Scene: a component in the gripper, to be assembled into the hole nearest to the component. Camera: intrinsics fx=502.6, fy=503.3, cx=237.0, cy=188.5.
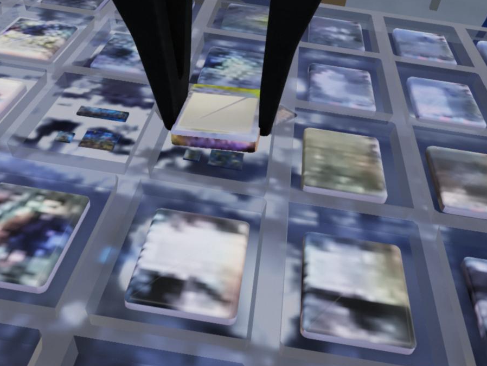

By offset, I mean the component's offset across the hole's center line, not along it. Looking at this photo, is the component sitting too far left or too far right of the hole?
It's sitting too far right.

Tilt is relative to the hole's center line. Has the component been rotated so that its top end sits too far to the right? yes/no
no

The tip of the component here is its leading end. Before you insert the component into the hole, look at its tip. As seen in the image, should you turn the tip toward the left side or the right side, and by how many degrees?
The left side, 4 degrees

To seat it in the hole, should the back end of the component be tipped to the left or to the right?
right

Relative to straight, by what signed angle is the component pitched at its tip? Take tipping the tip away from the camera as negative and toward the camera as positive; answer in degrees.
+2°
